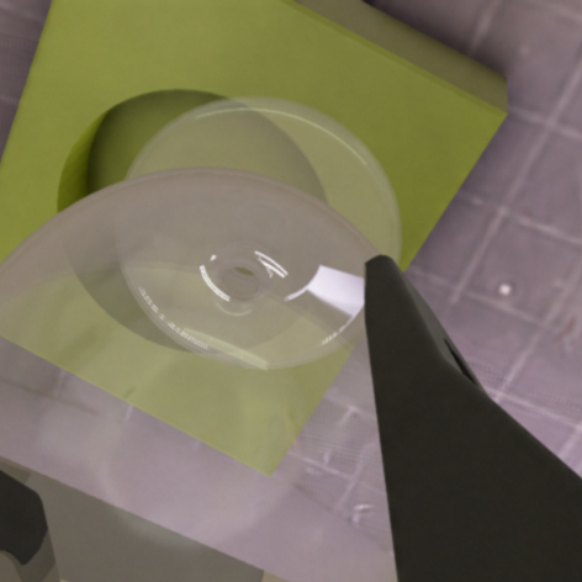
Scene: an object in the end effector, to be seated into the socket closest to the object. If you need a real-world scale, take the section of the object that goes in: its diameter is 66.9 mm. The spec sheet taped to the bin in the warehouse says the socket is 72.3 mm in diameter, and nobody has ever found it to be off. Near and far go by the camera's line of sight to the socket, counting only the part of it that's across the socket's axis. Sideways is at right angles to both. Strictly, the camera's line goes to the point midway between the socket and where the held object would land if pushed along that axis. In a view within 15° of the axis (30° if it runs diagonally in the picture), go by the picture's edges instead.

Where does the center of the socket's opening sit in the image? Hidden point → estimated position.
(190, 231)
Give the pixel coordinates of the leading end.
(255, 240)
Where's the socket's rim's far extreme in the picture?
(132, 332)
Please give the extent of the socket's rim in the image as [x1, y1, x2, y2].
[57, 89, 331, 353]
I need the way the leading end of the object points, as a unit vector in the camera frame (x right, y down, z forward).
[0.17, -0.45, 0.88]
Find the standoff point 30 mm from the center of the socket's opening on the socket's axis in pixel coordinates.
(155, 283)
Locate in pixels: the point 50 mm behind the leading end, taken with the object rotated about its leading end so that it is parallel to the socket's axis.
(200, 347)
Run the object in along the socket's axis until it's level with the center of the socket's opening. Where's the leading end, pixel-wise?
(268, 214)
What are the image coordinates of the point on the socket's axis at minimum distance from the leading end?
(173, 257)
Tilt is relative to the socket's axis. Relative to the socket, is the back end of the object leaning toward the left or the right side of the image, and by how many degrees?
Toward the right side, 2.5 degrees
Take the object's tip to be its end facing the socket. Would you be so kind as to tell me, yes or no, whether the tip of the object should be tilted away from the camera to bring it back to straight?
No
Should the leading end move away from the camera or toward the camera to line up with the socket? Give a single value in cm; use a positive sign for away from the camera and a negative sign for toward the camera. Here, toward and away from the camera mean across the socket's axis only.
1.5
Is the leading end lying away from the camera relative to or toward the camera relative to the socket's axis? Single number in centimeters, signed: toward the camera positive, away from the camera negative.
1.5
